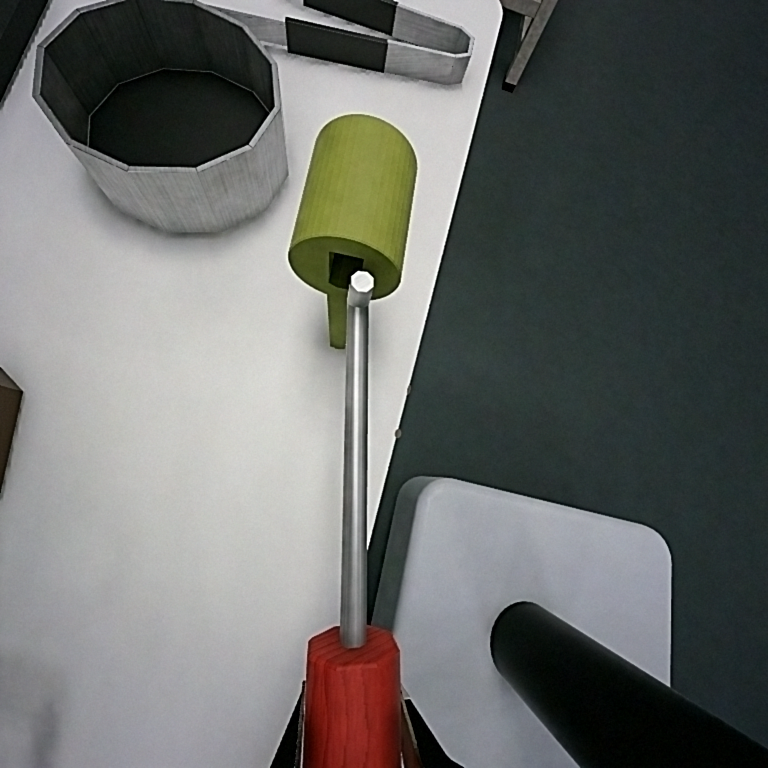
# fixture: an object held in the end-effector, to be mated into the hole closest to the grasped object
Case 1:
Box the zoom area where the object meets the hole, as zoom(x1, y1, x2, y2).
zoom(90, 220, 440, 570)
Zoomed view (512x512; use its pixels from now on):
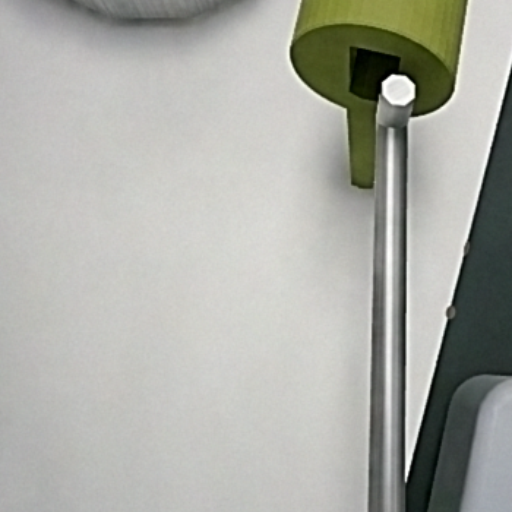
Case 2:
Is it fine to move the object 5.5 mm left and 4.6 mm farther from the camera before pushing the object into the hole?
No. Tilt the object's rear end 9° left, pivoting on its leading end. Then make that move, and guide it straight in.
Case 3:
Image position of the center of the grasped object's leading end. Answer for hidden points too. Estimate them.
x=394, y=95
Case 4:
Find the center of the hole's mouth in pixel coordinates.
x=372, y=78
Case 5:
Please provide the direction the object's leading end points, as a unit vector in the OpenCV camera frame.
[0.00, -0.97, 0.24]
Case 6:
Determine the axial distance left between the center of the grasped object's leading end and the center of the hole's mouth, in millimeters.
5.7 mm
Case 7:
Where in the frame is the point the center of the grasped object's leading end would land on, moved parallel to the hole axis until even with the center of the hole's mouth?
x=398, y=72
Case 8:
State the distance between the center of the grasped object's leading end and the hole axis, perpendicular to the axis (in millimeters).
7.2 mm
